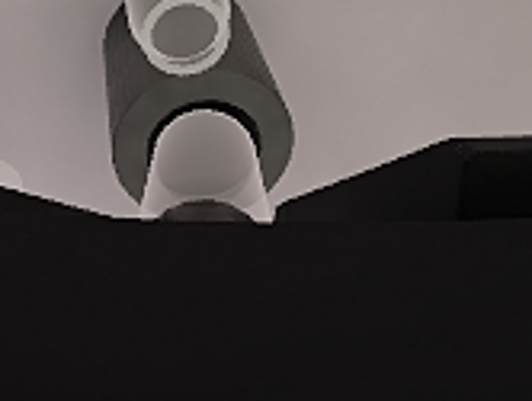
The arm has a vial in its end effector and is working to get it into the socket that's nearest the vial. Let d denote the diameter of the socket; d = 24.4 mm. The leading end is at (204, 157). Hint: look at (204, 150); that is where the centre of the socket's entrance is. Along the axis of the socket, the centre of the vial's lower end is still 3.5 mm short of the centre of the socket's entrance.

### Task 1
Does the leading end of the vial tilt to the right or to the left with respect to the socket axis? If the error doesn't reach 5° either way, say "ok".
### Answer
ok
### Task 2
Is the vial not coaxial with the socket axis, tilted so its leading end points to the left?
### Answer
no
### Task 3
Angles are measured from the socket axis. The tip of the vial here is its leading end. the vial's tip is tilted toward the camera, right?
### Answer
no
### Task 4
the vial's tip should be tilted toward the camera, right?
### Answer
yes
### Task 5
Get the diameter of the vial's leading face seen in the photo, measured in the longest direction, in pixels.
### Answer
101 px
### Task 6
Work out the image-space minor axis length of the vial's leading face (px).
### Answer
96 px
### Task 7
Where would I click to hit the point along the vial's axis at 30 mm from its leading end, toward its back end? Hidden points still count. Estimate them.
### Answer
(204, 202)
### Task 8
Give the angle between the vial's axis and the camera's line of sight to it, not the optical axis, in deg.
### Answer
15°
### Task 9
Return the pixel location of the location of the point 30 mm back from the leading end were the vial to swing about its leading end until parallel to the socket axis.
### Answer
(228, 250)
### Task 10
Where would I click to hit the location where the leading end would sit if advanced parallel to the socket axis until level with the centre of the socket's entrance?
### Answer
(202, 148)
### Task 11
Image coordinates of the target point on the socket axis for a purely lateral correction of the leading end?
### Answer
(206, 159)
